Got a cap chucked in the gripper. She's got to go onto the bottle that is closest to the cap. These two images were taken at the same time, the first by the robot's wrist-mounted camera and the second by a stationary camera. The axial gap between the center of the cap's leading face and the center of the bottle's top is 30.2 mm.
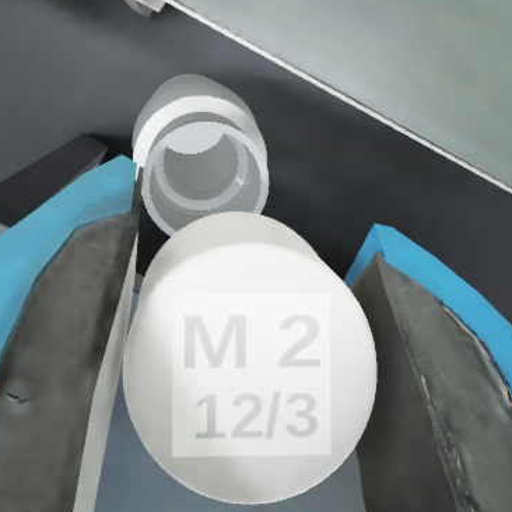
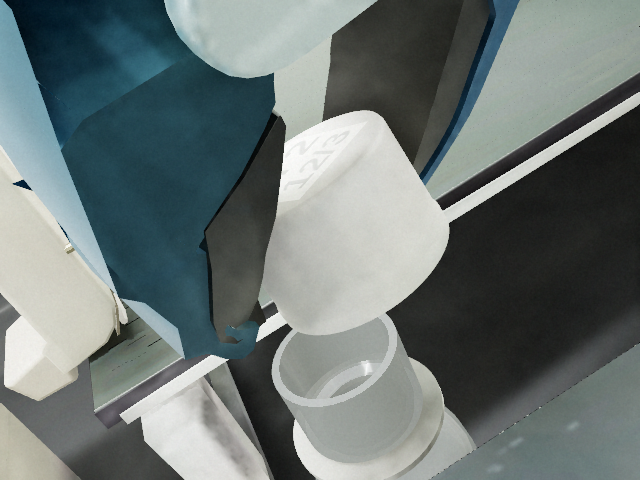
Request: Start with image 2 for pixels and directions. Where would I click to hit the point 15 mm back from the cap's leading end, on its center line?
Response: (326, 212)
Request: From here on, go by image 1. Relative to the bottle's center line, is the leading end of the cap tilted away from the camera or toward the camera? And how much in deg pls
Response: Away, 12°
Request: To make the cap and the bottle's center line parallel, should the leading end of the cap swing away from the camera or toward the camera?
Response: Toward
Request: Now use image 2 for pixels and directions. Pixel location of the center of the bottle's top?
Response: (332, 351)
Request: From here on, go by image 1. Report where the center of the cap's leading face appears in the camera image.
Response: (236, 309)
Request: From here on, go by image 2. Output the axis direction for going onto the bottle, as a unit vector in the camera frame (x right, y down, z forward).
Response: [0.36, 0.76, 0.54]
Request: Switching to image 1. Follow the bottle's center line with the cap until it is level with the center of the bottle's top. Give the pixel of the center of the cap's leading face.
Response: (222, 249)
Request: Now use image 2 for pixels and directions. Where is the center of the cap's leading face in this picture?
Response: (362, 264)
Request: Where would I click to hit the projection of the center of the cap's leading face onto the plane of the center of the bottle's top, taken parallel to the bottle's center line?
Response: (401, 354)
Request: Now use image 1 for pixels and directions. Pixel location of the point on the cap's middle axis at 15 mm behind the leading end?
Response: (243, 339)
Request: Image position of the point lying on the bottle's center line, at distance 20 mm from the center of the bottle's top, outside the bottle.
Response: (211, 209)
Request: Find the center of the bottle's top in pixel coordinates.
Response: (205, 184)
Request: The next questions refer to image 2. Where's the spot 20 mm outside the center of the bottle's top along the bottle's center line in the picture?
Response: (304, 296)
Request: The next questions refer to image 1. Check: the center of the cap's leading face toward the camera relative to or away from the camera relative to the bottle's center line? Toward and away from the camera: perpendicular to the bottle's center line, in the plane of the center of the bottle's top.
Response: Away
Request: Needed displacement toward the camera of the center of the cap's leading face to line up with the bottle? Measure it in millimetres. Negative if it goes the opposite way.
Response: +19.5
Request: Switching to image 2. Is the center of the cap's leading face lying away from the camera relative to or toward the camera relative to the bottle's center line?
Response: Toward
